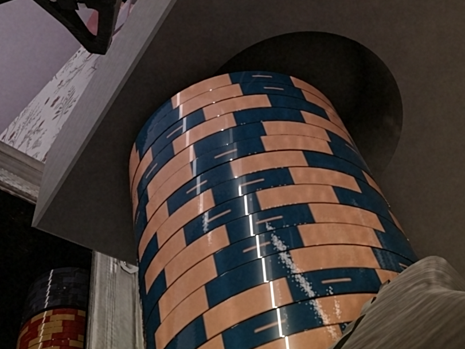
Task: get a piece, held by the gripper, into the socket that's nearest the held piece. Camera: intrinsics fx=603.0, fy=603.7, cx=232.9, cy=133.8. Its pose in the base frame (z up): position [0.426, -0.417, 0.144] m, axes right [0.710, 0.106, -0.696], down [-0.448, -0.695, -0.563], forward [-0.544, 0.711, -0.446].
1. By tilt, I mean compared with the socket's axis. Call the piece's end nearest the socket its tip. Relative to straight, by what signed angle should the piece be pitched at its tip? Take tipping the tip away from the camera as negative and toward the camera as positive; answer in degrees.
-8°
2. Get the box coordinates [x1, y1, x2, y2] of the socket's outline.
[186, 31, 402, 223]
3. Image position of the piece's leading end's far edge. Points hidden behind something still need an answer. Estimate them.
(268,230)
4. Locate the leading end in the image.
(239,163)
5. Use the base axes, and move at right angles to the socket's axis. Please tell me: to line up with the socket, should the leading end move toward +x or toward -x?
+x
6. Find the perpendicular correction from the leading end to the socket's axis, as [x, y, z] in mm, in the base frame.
[9.5, 3.5, -5.9]
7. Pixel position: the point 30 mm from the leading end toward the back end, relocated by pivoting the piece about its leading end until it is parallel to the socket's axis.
(272,279)
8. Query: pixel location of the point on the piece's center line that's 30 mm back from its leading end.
(280,299)
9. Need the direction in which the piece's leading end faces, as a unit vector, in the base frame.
[-0.28, 0.95, 0.13]
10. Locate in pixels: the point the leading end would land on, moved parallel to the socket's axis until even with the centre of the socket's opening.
(236,154)
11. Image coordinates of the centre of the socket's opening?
(296,136)
